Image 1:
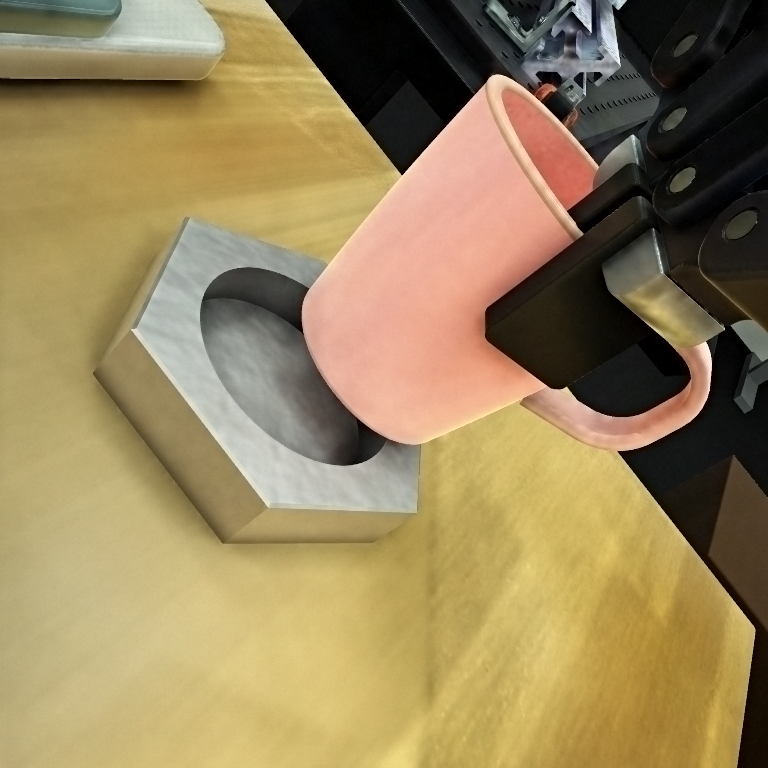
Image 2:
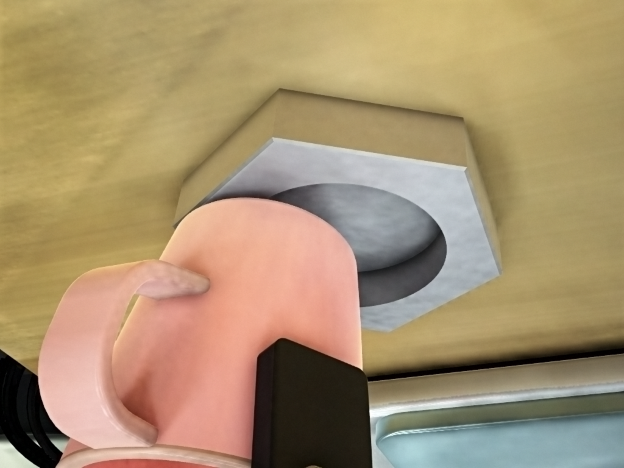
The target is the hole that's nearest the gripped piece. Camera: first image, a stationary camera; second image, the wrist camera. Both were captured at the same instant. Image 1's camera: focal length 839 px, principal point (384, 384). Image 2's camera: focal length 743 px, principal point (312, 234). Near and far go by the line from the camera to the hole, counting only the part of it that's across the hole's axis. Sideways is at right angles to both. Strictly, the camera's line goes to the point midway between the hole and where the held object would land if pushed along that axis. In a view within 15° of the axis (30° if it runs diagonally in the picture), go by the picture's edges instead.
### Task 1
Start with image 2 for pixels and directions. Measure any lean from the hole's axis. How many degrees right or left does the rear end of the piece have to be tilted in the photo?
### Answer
4° right.
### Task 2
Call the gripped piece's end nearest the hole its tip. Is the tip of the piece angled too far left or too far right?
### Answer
Too far right
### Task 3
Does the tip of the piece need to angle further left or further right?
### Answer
Further left
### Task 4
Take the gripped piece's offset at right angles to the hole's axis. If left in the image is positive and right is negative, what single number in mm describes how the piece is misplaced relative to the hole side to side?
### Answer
+19.2 mm
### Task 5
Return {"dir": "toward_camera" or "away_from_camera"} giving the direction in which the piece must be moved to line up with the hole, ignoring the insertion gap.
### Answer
{"dir": "away_from_camera"}
